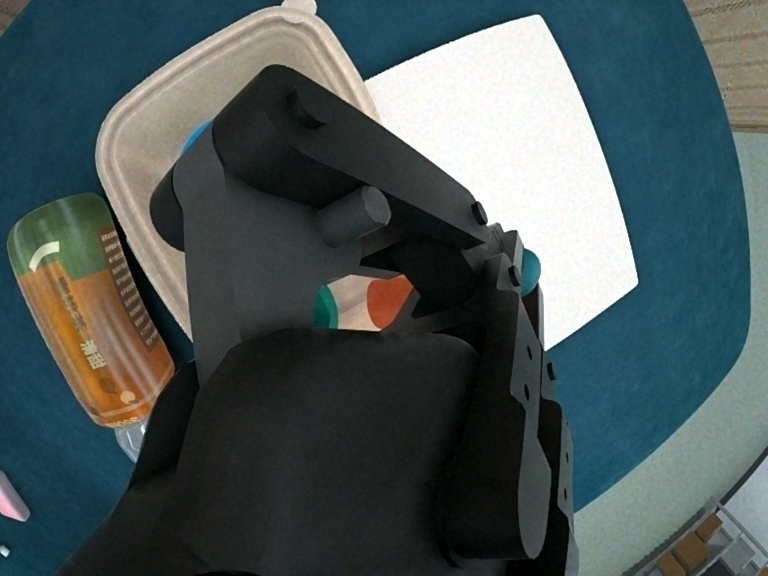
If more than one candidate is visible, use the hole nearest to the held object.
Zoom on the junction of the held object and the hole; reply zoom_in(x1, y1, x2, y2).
zoom_in(230, 180, 550, 500)
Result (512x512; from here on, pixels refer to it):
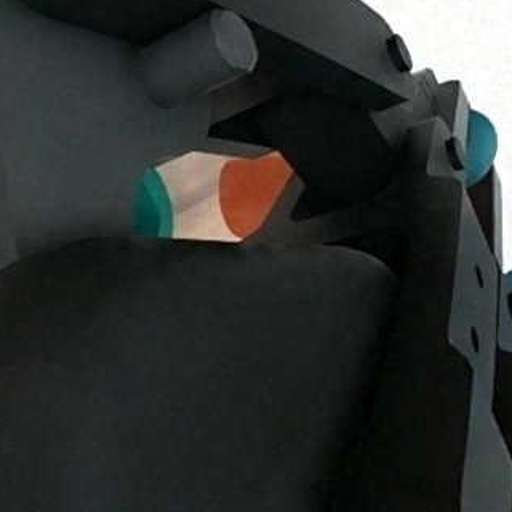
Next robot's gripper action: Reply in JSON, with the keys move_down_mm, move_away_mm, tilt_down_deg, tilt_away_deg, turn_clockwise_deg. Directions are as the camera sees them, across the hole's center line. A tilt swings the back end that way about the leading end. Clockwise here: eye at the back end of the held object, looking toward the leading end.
{"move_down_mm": -1.7, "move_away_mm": 0.0, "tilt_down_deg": -2, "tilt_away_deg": -2, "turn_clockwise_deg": 0}
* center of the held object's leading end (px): (236, 199)
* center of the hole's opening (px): (135, 212)
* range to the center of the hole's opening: 15.9 cm
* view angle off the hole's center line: 51°
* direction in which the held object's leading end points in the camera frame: [-0.89, 0.17, 0.43]
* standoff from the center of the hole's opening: 31 mm
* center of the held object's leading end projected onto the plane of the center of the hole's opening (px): (137, 218)
